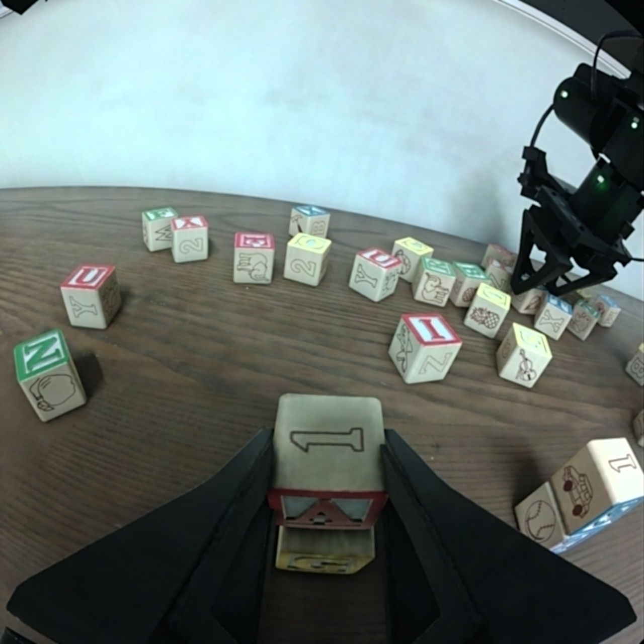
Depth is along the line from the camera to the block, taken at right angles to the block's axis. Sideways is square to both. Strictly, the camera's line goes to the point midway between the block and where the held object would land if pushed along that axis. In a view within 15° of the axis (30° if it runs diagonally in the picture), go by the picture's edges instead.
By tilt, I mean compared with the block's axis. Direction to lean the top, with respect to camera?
Away from the camera.
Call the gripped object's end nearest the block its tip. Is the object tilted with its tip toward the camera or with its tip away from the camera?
It's tilted 3.7° with its tip away from the camera.
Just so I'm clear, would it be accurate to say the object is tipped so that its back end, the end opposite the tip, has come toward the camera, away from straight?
Yes
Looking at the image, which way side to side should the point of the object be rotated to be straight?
Left
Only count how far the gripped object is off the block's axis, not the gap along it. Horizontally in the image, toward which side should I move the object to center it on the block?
The right.
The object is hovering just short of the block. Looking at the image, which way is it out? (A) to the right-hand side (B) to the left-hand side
B
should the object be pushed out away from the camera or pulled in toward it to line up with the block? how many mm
pulled in toward the camera, 6 mm
